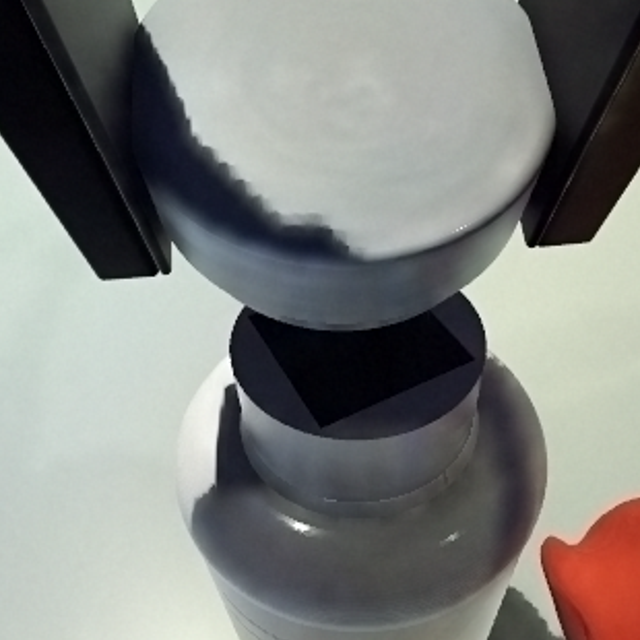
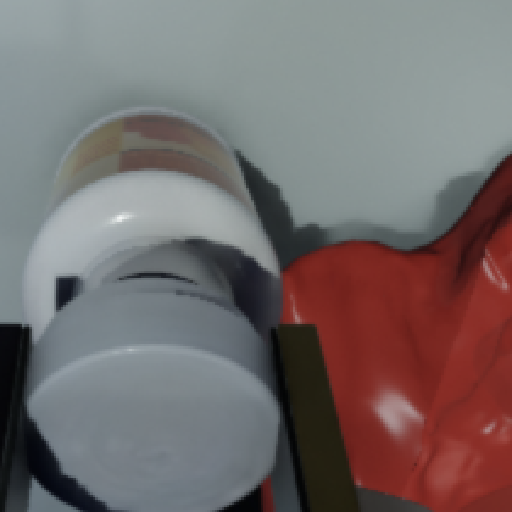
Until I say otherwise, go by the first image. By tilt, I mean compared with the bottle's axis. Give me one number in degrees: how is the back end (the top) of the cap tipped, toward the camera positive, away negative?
+19°

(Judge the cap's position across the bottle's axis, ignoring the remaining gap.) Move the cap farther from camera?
No

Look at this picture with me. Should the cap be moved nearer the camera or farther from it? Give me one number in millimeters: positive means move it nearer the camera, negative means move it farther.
+7.5 mm

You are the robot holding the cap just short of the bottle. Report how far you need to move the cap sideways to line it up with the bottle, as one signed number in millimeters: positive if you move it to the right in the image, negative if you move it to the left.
+1.5 mm

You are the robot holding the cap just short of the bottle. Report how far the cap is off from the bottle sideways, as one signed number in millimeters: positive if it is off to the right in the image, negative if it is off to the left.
-1.5 mm

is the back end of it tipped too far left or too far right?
right

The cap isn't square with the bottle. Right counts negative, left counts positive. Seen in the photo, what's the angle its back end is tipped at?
-2°

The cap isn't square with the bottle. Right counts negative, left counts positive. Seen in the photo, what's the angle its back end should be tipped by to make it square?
2°
